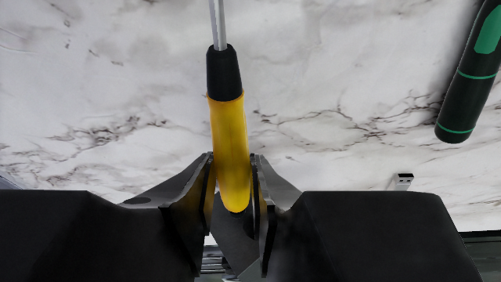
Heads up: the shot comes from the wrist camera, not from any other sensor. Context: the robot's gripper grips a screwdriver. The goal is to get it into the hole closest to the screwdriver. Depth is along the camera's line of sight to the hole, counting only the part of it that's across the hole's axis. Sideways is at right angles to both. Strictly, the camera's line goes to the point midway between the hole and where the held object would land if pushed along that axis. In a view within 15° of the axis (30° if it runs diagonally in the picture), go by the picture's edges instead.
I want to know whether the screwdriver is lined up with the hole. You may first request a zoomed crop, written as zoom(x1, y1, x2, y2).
zoom(160, 110, 330, 280)
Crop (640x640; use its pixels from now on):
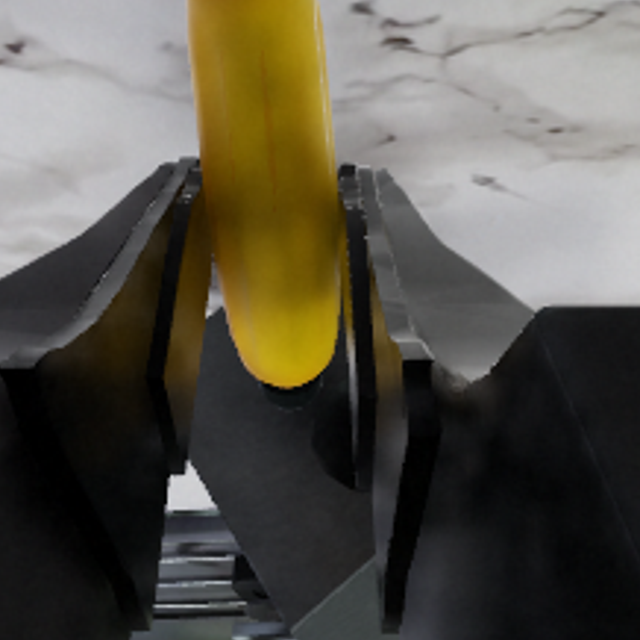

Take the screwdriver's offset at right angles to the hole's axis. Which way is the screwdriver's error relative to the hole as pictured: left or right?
Left

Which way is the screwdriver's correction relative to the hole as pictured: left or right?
Right

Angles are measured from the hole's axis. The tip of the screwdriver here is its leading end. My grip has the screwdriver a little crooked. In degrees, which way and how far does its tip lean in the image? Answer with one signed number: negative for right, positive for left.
15°

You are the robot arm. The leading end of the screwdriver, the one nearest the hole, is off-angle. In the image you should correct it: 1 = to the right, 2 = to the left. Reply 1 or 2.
1

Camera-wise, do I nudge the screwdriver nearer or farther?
nearer
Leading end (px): (291, 390)
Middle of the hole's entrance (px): (371, 426)
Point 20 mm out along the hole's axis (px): (340, 375)
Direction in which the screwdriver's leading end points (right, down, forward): [0.02, 0.71, 0.70]
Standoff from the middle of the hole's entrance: 3 mm
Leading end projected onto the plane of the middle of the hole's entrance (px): (297, 397)
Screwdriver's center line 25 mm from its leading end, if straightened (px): (244, 323)
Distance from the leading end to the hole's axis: 17 mm
